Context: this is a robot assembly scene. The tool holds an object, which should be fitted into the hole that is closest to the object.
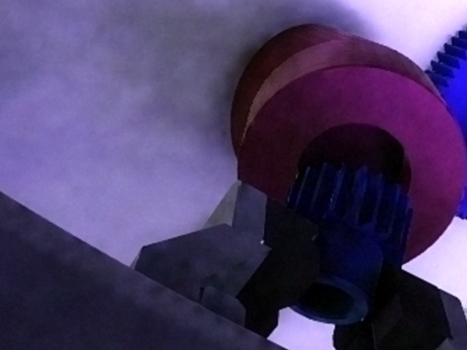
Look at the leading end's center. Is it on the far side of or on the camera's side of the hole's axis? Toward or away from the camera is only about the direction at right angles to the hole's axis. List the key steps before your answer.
Leading end at (350, 204), hole at (353, 177)
Gap along the axis ≈ 20.1 mm
Pushed straight in, it lands at (345, 162)
Its miss has a component of 16.4 px towards the camera
Scale that way ≈ 4.52 px/mm
Offset = 16.4 / 4.52 = 3.6 mm
Answer: Camera's side

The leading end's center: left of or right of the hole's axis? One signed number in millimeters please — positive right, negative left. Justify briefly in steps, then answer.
Leading end at (350, 204), hole at (353, 177)
Gap along the axis ≈ 20.1 mm
Pushed straight in, it lands at (345, 162)
Its miss has a component of 6.2 px left
Scale that way ≈ 4.92 px/mm
Offset = 6.2 / 4.92 = 1.3 mm
Answer: -1.3

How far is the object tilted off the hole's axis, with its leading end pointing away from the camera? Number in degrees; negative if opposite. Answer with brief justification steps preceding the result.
Leading end at (350, 204)
20 mm back along its center line: (323, 298)
If it were straight, that would be at (358, 258)
The difference has a component of 44.2 px away from the camera
At about 5.42 px/mm, that's 44.2 / 5.42 = 8.2 mm
Its rear end leans asin(8.2 / 20) = 24° that way, so its leading end points towards the camera
Answer: -24

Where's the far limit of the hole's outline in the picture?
(361, 229)

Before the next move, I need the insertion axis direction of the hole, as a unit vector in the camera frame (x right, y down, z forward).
[0.06, -0.21, 0.97]

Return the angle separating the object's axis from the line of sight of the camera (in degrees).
53

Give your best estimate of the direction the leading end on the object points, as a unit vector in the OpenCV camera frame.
[0.29, -0.63, 0.72]

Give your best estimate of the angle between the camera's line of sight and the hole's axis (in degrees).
23
